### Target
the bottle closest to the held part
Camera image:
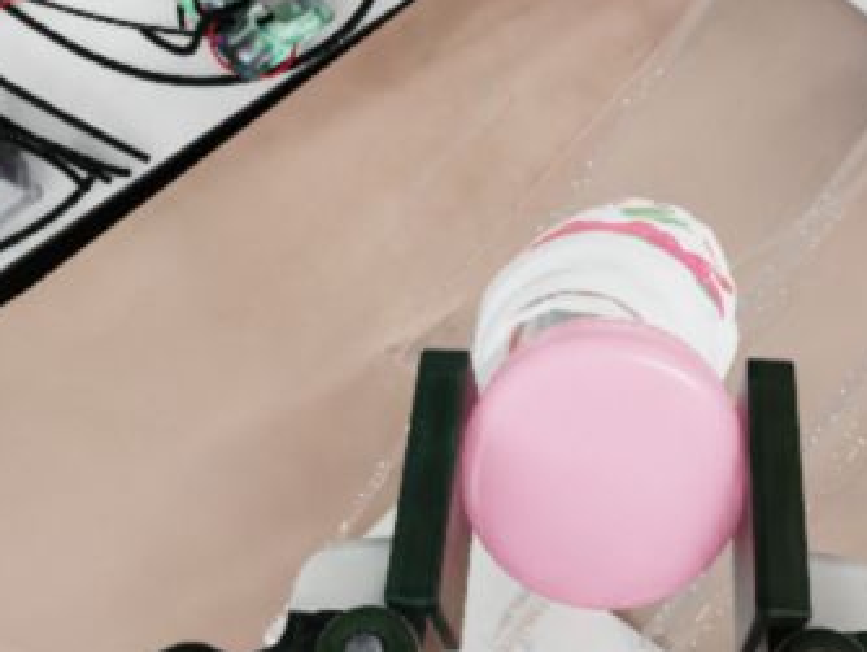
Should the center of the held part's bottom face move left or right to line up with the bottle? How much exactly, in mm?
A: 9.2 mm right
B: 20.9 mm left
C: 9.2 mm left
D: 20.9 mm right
C

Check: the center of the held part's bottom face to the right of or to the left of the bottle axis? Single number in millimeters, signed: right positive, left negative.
9.2

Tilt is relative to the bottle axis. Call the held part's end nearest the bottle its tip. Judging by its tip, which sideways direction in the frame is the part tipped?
Left

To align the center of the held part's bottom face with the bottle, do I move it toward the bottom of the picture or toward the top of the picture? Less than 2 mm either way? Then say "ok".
up

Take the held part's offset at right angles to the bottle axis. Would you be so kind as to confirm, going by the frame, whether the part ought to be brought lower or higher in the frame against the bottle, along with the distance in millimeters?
Higher, 2.5 mm

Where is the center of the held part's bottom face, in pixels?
[605, 449]

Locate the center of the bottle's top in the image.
[567, 399]

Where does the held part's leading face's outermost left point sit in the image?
[472, 448]

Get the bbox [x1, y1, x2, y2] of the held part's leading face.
[472, 316, 738, 573]

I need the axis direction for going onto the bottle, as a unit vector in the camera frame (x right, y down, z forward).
[0.11, -0.24, 0.96]

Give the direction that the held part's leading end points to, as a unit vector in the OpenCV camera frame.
[0.03, -0.26, 0.97]

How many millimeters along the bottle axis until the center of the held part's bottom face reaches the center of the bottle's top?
Hard to tell from nearly end-on: probably 14 to 33 mm. A look from the side would settle it.

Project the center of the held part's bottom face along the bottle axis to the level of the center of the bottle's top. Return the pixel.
[619, 414]
